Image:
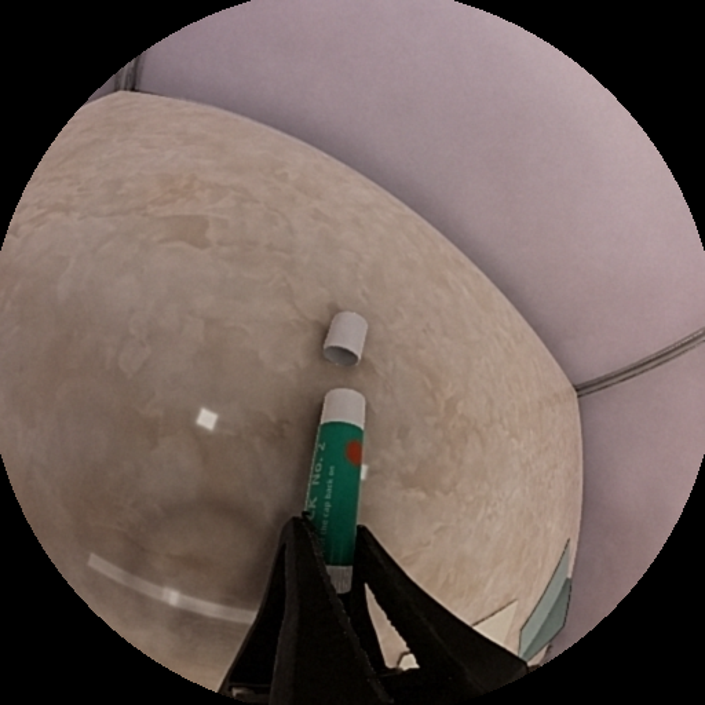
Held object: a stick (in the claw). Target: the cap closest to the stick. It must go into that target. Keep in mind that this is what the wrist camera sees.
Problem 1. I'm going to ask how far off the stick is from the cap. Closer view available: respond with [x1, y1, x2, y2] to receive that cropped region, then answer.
[270, 300, 530, 560]
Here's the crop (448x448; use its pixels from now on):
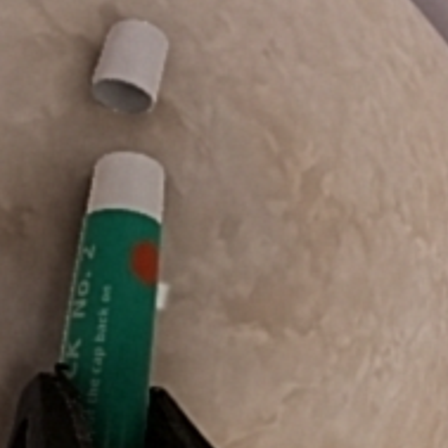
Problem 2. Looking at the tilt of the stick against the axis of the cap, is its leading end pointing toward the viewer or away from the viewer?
away
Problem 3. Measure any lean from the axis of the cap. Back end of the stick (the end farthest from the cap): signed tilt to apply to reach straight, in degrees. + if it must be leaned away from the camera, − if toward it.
13°
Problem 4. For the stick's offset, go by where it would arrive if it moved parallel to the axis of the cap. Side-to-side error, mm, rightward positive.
7.5 mm
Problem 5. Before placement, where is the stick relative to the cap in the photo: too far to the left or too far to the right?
It's too far to the right.
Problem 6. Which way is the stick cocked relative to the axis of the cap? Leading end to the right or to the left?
left
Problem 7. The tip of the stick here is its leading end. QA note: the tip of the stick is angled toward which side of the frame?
Left
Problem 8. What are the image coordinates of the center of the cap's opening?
x=121, y=97
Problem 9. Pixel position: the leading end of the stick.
x=129, y=170
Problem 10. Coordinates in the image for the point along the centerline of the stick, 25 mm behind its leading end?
x=118, y=261
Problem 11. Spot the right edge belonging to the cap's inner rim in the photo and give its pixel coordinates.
x=152, y=105
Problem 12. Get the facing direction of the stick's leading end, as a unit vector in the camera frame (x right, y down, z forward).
[0.09, -0.73, 0.67]
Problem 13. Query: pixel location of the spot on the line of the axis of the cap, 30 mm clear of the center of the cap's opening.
x=93, y=194
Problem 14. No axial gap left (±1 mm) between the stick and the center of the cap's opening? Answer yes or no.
no
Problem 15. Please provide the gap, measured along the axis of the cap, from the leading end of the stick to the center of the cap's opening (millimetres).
22.3 mm
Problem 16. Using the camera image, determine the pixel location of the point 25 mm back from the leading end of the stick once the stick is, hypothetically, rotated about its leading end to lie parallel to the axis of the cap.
x=105, y=263
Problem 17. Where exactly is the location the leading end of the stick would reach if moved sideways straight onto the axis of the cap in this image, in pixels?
x=101, y=167
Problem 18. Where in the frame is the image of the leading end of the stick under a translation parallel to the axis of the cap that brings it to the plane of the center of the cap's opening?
x=148, y=98
